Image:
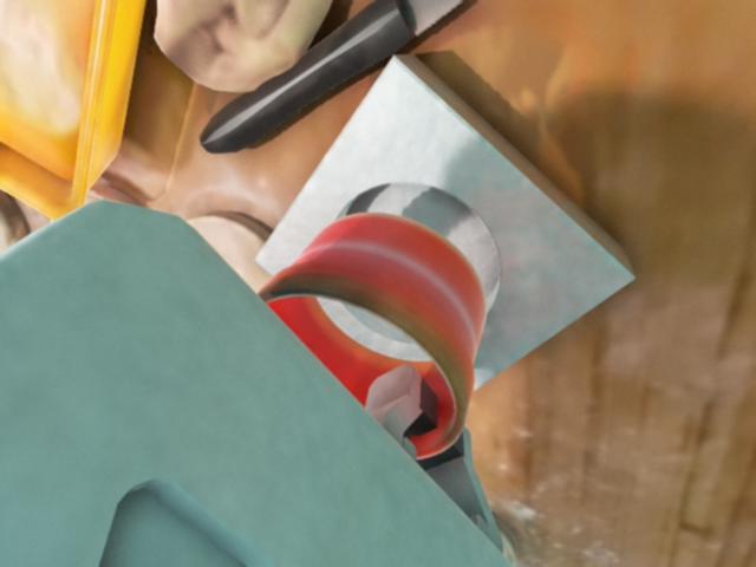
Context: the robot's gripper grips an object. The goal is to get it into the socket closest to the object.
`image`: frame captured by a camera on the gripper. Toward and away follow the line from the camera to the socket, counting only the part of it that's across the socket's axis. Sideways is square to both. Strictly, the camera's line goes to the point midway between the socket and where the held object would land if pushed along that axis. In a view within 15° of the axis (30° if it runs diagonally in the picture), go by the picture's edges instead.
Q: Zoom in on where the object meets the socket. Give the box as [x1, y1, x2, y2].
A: [250, 80, 630, 460]
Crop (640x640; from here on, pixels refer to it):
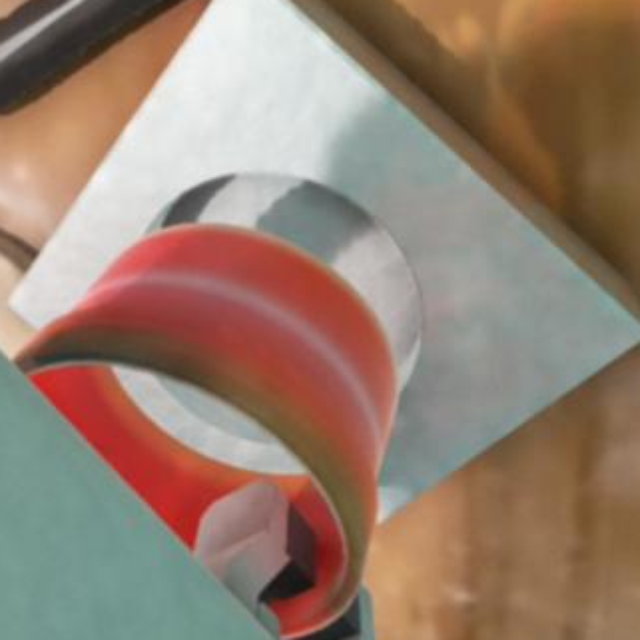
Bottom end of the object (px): [237, 364]
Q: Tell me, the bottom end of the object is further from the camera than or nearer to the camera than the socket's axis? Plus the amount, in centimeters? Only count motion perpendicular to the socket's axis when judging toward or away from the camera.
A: 0.07 cm nearer
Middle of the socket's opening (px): [266, 320]
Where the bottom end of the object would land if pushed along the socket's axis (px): [265, 316]
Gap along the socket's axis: 2.35 cm
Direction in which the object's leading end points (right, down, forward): [0.36, -0.60, 0.72]
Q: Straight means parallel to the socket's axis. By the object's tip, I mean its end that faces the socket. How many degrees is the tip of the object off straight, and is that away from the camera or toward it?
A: 12°, toward the camera
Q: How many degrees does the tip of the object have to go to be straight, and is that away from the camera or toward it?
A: 12°, away from the camera
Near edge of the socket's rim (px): [340, 192]
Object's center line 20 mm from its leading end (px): [201, 430]
